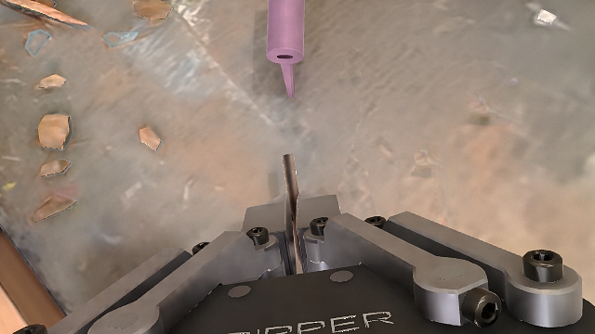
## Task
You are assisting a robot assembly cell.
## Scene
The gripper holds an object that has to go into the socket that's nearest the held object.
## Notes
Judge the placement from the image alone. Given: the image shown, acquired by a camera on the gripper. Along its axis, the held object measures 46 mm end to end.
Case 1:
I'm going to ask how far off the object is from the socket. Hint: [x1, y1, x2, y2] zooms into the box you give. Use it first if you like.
[200, 30, 420, 250]
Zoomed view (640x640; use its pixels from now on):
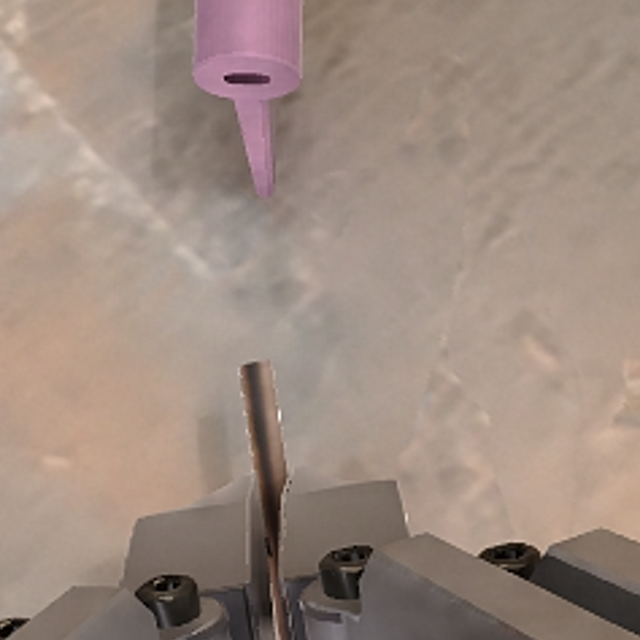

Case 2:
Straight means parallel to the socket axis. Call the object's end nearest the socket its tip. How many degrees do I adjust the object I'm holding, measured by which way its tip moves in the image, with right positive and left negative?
10°

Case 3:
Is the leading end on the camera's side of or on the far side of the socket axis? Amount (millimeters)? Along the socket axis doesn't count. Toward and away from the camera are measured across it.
8 mm to the far side

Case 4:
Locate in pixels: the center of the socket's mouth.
(247, 79)

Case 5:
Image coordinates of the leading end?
(255, 362)

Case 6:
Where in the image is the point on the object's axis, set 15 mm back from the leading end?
(272, 471)

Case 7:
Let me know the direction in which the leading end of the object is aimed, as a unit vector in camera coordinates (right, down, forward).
[-0.16, -0.97, 0.20]

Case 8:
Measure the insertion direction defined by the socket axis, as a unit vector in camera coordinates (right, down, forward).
[0.02, -0.98, 0.18]

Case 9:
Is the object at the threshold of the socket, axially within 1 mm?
no

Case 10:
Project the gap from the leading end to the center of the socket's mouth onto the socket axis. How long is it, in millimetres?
37 mm

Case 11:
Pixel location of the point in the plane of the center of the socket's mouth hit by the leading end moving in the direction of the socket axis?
(260, 102)

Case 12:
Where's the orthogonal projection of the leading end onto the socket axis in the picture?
(240, 349)

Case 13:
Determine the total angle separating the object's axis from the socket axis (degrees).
10
